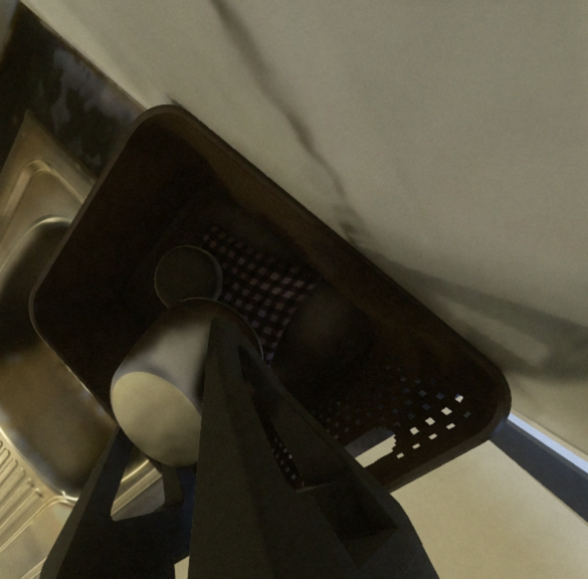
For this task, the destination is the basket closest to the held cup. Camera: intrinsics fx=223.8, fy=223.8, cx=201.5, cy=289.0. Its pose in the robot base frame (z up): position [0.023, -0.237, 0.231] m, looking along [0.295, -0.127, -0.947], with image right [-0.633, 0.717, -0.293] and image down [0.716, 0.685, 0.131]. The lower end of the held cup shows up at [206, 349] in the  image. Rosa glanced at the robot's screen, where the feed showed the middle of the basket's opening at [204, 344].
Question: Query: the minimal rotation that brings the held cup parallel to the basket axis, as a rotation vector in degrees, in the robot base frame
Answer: [1, -11, 0]

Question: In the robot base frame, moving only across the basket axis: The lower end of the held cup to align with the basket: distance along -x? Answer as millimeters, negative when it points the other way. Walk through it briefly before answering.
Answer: Move right ≈ -2.9 mm, along [-0.66, 0.75, 0.00]
Move toward the bottom of the picture ≈ -0.8 mm, along [0.75, 0.66, 0.00]
x: -2.9 × -0.66 + -0.8 × 0.75 = 1.3 mm
=> -1.3

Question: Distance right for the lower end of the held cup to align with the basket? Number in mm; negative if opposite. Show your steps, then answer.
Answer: Leading end at [206, 349], basket at [204, 344]
Gap along the axis ≈ 6.0 mm
Pushed straight in, it lands at [209, 346]
Its miss has a component of 4.5 px right
Scale that way ≈ 1.58 px/mm
Offset = 4.5 / 1.58 = 2.8 mm
=> -2.8

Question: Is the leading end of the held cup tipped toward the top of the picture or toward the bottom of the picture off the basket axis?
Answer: up

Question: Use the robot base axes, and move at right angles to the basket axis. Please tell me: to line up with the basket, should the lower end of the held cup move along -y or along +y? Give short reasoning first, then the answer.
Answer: Move right ≈ -2.9 mm, along [-0.66, 0.75, 0.00]
Move toward the bottom of the picture ≈ -0.8 mm, along [0.75, 0.66, 0.00]
y: -2.9 × 0.75 + -0.8 × 0.66 = -2.7 mm
=> -y

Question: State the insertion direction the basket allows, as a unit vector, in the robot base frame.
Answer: [0.00, 0.00, -1.00]

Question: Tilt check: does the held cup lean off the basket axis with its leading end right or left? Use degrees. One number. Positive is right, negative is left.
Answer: +6

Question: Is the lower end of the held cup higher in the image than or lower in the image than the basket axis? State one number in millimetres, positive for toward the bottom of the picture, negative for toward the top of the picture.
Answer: +0.8

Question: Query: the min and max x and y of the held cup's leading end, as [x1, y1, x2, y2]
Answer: [159, 297, 263, 397]

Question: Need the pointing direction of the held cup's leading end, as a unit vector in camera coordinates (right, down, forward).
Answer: [0.39, -0.28, 0.88]

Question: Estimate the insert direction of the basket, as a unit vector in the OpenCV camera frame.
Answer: [0.29, -0.13, 0.95]

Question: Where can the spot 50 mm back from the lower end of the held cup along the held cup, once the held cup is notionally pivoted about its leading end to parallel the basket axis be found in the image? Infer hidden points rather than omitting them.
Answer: [169, 401]
